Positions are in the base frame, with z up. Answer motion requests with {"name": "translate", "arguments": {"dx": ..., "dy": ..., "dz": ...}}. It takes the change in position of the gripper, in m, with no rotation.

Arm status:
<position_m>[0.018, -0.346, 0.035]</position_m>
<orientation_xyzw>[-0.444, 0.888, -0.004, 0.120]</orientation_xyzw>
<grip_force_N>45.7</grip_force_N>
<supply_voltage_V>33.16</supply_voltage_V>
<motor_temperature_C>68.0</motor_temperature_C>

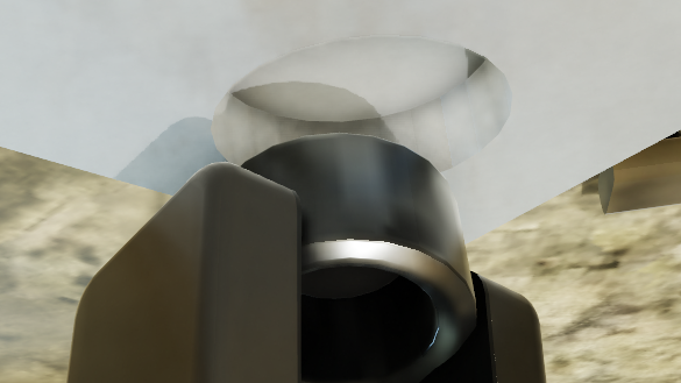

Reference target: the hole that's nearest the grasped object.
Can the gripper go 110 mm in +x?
{"name": "translate", "arguments": {"dx": 0.110, "dy": 0.000, "dz": 0.000}}

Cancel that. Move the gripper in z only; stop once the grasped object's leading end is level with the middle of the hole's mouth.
{"name": "translate", "arguments": {"dx": 0.000, "dy": 0.000, "dz": -0.005}}
